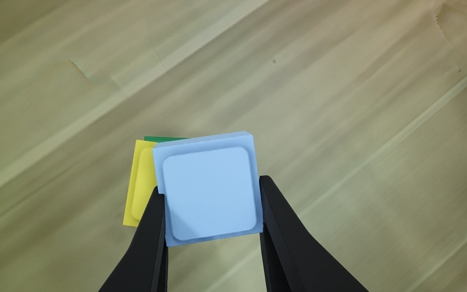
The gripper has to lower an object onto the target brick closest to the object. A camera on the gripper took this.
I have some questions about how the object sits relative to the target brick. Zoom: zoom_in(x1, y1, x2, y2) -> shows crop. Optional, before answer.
zoom_in(120, 62, 350, 292)
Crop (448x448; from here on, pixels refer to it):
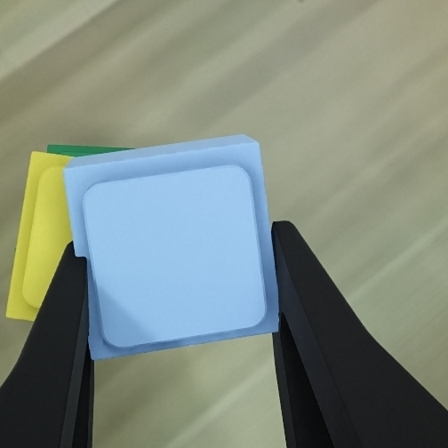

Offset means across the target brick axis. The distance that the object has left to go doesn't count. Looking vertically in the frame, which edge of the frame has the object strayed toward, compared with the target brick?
The top edge

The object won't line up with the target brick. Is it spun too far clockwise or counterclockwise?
It's spun 16° too far counterclockwise.

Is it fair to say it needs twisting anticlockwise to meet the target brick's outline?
No

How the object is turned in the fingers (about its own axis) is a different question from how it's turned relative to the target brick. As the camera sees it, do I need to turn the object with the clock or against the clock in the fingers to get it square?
with

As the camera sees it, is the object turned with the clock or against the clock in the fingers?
against

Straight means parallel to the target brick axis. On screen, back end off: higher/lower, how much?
Lower, 13°

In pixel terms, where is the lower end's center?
(170, 231)

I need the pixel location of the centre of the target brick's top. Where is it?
(102, 243)

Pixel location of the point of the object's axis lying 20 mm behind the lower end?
(175, 252)

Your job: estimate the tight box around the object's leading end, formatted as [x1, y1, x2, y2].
[70, 133, 266, 329]

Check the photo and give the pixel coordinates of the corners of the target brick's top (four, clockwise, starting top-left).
(41, 162), (183, 182), (164, 324), (18, 306)

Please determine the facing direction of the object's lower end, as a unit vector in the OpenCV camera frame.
[-0.10, -0.10, 0.99]

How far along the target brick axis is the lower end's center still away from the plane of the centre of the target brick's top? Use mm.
Can't tell exactly when looking along the axis: roughly 0 to 11 mm. A look from the side would settle it.

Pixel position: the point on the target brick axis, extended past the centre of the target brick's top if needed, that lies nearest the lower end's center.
(103, 241)

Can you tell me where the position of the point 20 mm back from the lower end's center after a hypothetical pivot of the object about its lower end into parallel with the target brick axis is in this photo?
(181, 225)

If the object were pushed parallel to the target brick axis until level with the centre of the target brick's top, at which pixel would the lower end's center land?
(167, 233)

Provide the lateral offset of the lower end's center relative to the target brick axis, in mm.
12.3 mm
